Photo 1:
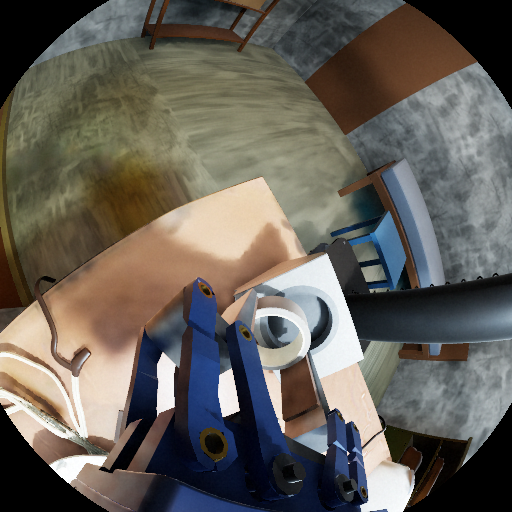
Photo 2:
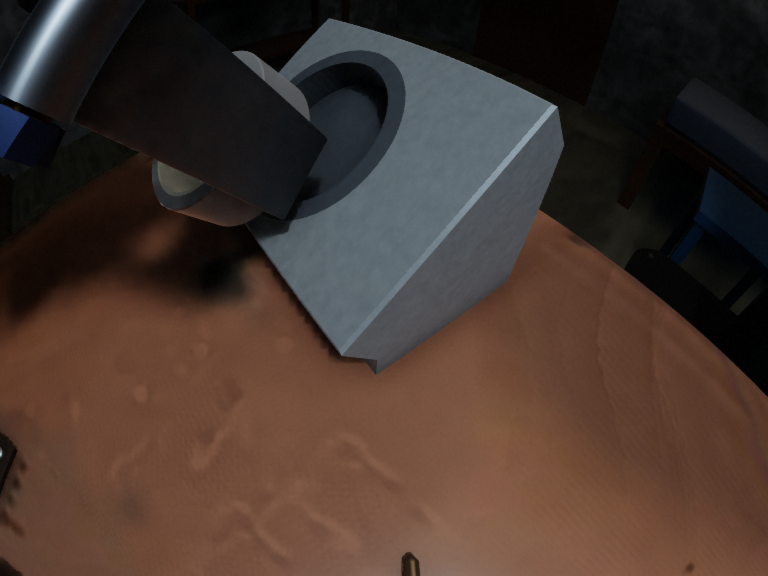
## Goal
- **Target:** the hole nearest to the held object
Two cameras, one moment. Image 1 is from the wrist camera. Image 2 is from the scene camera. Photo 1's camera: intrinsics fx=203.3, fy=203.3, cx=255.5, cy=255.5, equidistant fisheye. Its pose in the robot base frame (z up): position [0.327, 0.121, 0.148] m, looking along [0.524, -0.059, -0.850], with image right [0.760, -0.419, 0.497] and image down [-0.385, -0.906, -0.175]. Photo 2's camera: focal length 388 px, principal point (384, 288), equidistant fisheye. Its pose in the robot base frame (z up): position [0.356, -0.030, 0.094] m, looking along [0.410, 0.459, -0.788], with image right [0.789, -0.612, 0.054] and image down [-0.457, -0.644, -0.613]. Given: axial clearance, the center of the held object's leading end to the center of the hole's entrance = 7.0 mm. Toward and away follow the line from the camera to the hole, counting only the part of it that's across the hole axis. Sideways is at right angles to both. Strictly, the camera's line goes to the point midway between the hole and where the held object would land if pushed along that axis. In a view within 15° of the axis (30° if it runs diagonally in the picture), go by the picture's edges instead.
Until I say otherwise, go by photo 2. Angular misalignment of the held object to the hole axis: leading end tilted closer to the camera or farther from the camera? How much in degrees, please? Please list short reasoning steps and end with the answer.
If it were straight, the held object would be seen about 59° from end-on
It's seen about 54° from end-on
Its back end leans 59 - 54 = 5° closer to the camera, so its leading end points farther from the camera
Answer: 5 deg farther

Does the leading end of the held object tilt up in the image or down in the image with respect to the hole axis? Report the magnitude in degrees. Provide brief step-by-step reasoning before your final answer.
Leading end at (247, 150)
10 mm back along its center line: (221, 137)
If it were straight, that would be at (221, 134)
The difference has a component of 1.9 px down in the image
At about 3.68 px/mm, that's 1.9 / 3.68 = 0.5 mm
Its back end leans asin(0.5 / 10) = 3° that way, so its leading end points up in the image
Answer: 3 deg up

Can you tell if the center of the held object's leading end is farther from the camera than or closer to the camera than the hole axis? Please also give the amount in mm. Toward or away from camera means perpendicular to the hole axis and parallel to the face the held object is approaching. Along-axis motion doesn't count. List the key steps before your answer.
Photo 2: leading end at (247, 150), hole at (313, 126)
Photo 1: leading end at (272, 327), hole at (300, 324)
Let g be the gap along the axis, d the offset away from photo 2's camera, and s the offset downward in photo 2
s ≈ 16.4 mm
In photo 2 it looks 10.6 mm out along the axis: 0.8 g + 0.6 d - 0.06 s = 10.6
In photo 1 it looks -3.0 mm out along the axis: 0.41 g - 0.89 d + 0.18 s = -3.0
Solving: g = 7.0 mm, d = 9.9 mm
Answer: 9.9 mm farther

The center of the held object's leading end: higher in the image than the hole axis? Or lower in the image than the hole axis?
lower

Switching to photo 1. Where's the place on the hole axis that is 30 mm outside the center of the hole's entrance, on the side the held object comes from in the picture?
(305, 345)

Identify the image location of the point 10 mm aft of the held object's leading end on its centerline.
(272, 335)

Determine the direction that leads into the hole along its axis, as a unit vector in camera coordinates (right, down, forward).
[0.10, -0.07, 0.99]

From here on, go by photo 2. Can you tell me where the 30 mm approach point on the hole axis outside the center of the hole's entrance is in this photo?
(237, 65)

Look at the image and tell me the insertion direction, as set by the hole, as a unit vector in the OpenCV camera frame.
[0.47, 0.21, 0.86]

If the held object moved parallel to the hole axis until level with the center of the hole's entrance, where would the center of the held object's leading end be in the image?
(263, 160)

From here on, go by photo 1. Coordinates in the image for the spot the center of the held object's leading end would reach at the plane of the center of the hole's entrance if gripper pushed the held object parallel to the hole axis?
(272, 323)

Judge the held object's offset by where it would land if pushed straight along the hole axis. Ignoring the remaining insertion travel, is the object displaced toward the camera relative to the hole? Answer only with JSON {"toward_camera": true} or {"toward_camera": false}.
{"toward_camera": true}

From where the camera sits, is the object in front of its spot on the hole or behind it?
in front
